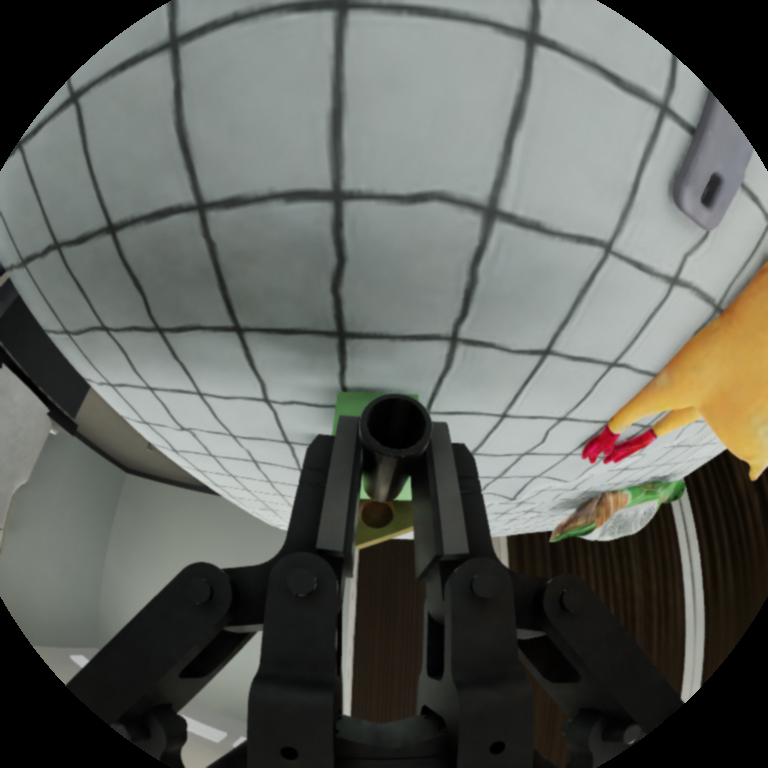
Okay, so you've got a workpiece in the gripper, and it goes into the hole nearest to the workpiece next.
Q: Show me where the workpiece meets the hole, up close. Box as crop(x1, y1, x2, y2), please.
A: crop(300, 400, 450, 550)
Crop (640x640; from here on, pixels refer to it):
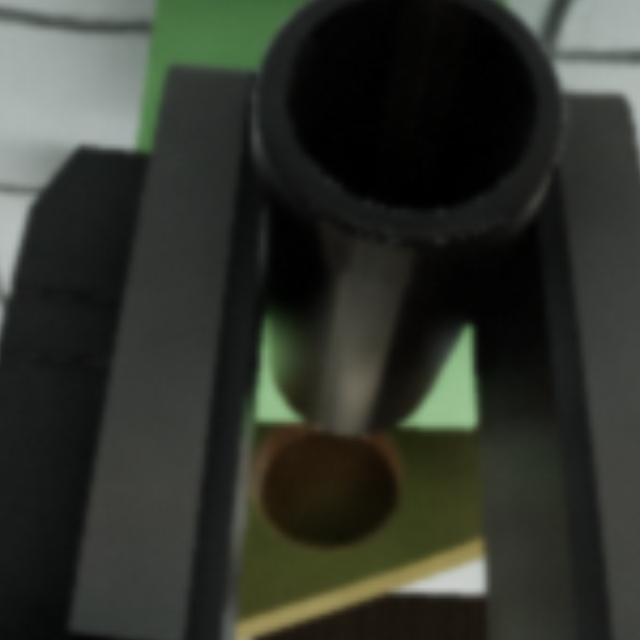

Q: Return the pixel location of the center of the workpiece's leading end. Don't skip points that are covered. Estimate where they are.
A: (353, 357)

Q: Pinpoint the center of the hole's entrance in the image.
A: (327, 478)

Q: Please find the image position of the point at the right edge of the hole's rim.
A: (400, 478)

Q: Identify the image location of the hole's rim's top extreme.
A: (327, 409)

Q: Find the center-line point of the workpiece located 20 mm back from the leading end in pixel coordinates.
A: (373, 267)

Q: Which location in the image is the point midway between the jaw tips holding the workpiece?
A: (383, 257)

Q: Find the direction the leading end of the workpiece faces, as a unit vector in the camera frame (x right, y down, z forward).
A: [-0.07, 0.60, 0.80]

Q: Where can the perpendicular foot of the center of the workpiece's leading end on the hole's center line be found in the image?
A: (311, 351)

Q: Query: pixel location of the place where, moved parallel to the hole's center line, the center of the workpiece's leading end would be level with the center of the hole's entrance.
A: (356, 482)

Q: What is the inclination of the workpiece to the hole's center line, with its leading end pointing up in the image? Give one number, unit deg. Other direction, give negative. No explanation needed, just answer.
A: 0

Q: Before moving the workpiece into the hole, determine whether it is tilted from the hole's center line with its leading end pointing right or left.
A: Left

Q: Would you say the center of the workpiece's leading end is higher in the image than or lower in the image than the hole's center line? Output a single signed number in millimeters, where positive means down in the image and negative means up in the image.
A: 1

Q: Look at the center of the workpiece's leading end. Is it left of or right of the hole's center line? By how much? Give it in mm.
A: 3 mm right

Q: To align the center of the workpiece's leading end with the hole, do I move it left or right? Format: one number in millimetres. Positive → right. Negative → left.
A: -3

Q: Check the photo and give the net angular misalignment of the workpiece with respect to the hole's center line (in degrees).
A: 4
